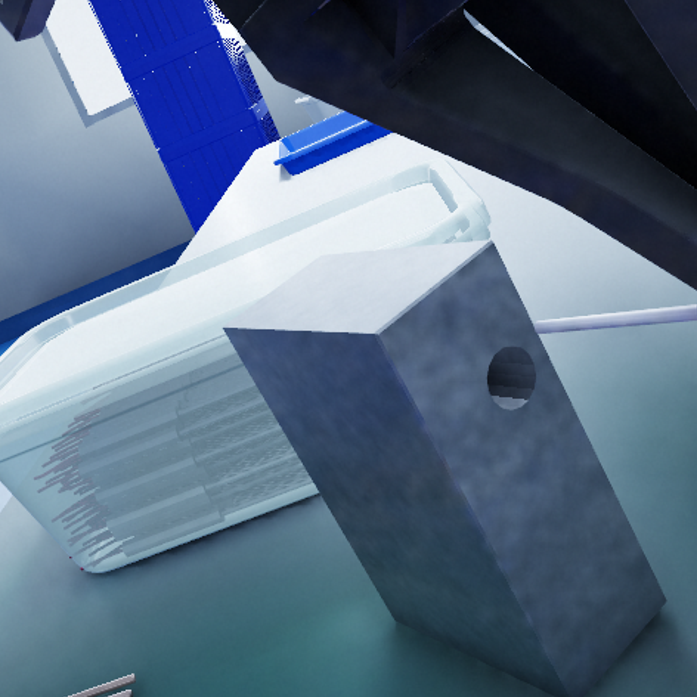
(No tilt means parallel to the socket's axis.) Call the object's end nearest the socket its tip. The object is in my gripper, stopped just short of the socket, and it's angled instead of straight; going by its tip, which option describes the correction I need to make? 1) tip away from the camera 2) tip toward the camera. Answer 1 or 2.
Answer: 2
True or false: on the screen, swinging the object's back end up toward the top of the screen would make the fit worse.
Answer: True
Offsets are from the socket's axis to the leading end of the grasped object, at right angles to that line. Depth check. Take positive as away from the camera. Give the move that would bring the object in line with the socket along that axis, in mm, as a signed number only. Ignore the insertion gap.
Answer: +2.4
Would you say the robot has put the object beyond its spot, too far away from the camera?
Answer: No
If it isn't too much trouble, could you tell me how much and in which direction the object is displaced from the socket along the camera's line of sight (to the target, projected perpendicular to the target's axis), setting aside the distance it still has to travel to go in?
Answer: 2.4 mm toward the camera
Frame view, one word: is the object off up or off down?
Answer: up
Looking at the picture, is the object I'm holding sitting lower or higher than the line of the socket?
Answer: higher
